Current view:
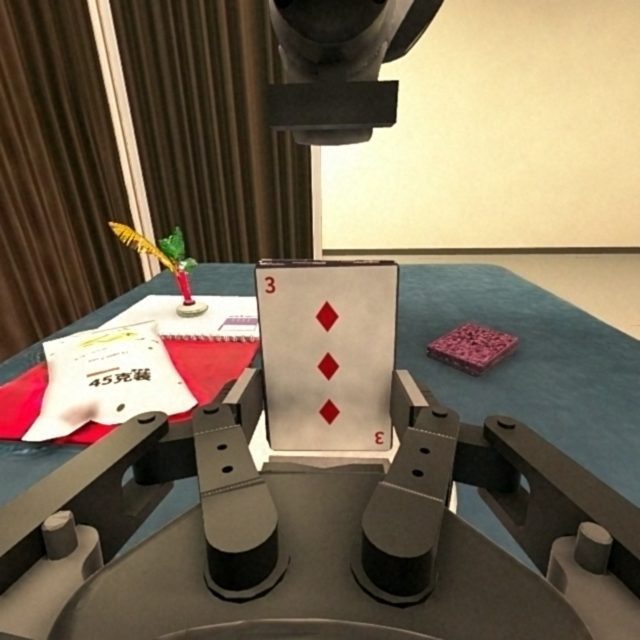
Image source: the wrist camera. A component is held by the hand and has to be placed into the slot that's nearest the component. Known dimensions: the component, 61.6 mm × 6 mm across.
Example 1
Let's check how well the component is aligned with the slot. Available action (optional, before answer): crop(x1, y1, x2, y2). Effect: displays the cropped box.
crop(90, 190, 470, 570)
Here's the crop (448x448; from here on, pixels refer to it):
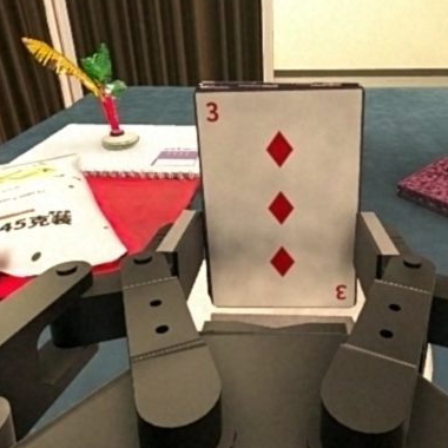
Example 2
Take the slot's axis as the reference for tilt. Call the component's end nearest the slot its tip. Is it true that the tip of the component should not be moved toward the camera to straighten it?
Yes
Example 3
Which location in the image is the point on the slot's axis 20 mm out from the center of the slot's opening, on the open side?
[282, 287]
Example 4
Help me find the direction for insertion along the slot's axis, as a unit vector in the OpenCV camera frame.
[0.02, 0.92, 0.39]
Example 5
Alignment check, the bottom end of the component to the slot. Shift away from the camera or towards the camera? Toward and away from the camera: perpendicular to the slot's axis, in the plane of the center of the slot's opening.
away
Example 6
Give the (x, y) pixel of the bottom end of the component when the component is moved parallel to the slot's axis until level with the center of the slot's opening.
[281, 329]
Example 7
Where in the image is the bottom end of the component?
[281, 303]
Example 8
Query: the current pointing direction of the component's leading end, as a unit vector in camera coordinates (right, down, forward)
[0.02, 0.96, 0.29]
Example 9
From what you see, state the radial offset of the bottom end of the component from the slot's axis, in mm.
3.6 mm
